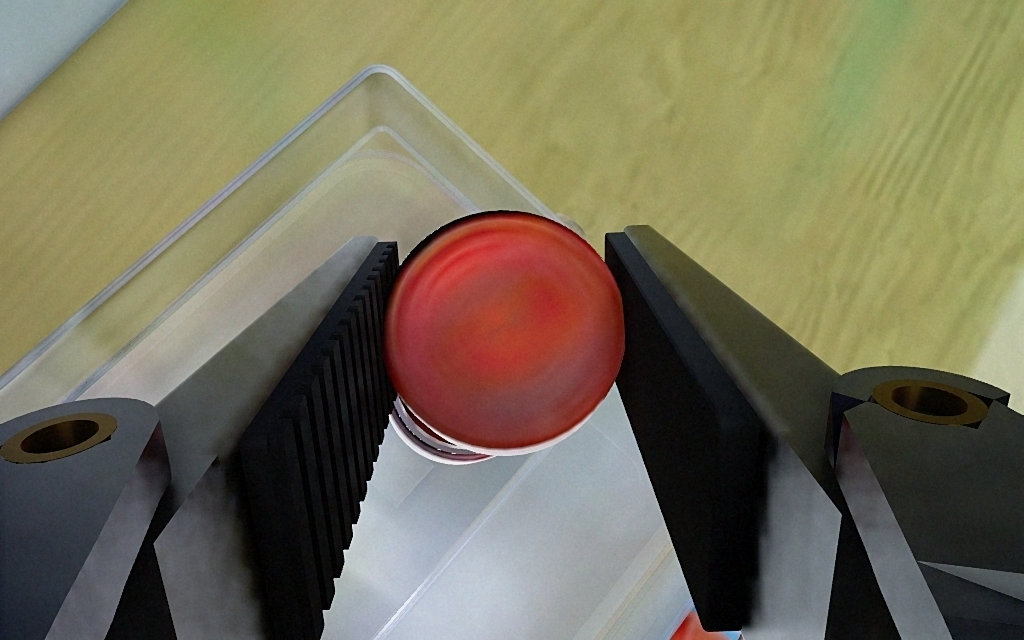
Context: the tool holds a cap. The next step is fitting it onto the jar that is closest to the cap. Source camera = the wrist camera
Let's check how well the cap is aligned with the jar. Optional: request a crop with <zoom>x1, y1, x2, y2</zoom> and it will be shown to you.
<zoom>290, 130, 670, 510</zoom>
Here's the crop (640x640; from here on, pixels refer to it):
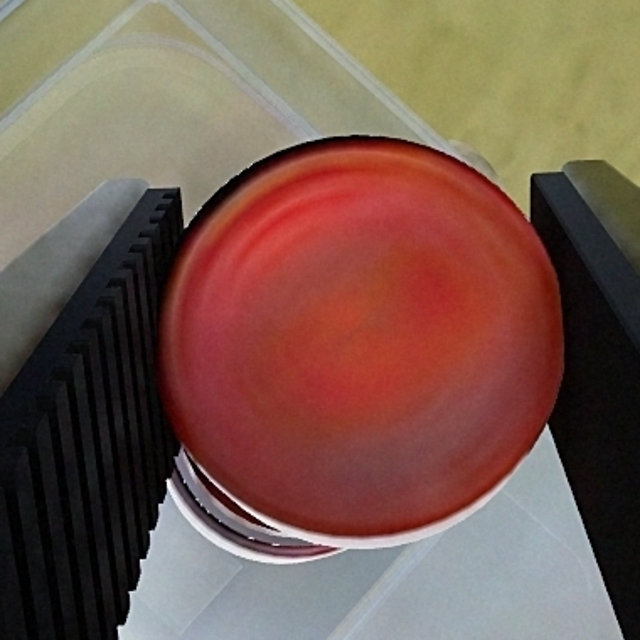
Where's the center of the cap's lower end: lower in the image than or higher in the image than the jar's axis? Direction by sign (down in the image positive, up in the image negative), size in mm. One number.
-0.3
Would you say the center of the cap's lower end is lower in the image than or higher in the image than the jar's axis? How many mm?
Higher, 0.3 mm
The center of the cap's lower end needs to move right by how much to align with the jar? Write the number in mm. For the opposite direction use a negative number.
-2.5
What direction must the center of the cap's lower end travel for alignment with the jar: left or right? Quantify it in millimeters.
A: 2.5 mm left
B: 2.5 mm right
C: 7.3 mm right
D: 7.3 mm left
A
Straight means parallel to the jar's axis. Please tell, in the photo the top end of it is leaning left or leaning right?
left
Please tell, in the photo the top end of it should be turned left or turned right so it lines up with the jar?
right
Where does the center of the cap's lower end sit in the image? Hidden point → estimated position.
(361, 356)
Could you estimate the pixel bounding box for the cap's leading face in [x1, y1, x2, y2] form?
[173, 178, 551, 548]
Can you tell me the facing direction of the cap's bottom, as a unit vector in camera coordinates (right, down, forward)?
[0.01, 0.23, 0.97]
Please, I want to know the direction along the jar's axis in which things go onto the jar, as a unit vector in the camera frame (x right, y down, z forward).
[-0.15, 0.22, 0.96]
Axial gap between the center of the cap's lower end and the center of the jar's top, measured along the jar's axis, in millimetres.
Unclear when looking along the axis: probably 20 to 34 mm. A side view would help.
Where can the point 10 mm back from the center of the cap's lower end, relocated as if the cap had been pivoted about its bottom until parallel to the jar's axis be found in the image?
(379, 332)
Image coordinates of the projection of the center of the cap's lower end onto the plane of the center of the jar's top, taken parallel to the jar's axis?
(326, 403)
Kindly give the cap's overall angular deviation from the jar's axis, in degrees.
9.6°
